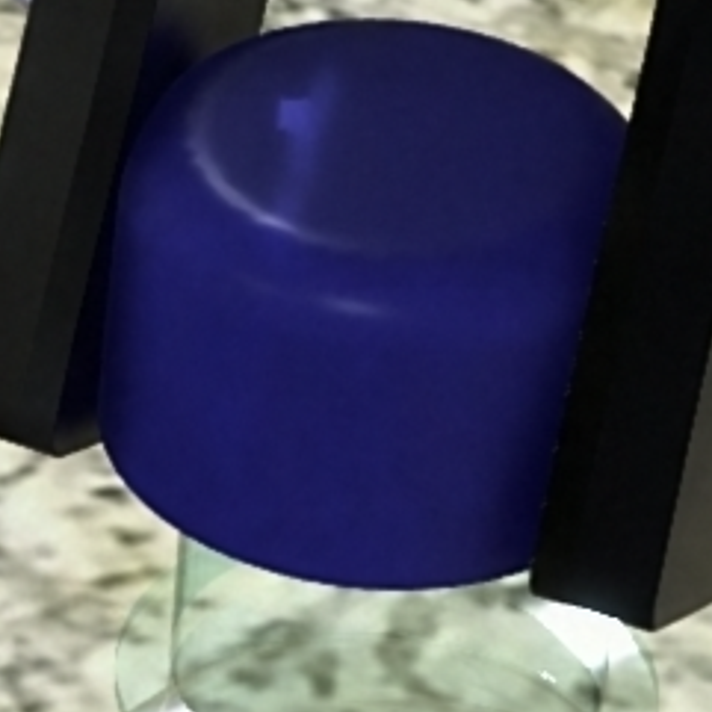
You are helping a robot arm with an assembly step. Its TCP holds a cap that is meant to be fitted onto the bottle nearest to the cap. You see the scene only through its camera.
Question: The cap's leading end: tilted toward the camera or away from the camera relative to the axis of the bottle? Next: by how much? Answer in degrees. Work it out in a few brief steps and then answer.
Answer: If it were straight, the cap would be seen about 55° from end-on
It's seen about 54° from end-on
Its top leans 55 - 54 = 1° toward the camera, so its leading end points away from the camera
=> away, 1°

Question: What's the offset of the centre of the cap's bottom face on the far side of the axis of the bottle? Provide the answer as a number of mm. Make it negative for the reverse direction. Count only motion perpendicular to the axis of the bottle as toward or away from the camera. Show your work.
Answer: Leading end at x=371, y=430, bottle at x=405, y=481
Gap along the axis ≈ 4.3 mm
Pushed straight on, it lands at x=365, y=492
Its miss has a component of 14.9 px toward the camera
Scale that way ≈ 10.02 px/mm
Offset = 14.9 / 10.02 = 1.5 mm
=> -1.5
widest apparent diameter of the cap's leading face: 550 px
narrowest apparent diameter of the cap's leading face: 319 px
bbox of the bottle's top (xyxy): [181, 354, 627, 613]
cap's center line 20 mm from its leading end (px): x=398, y=139
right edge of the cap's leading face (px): x=645, y=456
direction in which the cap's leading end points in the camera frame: [-0.08, 0.82, 0.57]
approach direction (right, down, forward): [-0.07, 0.83, 0.56]
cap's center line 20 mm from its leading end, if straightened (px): x=397, y=135
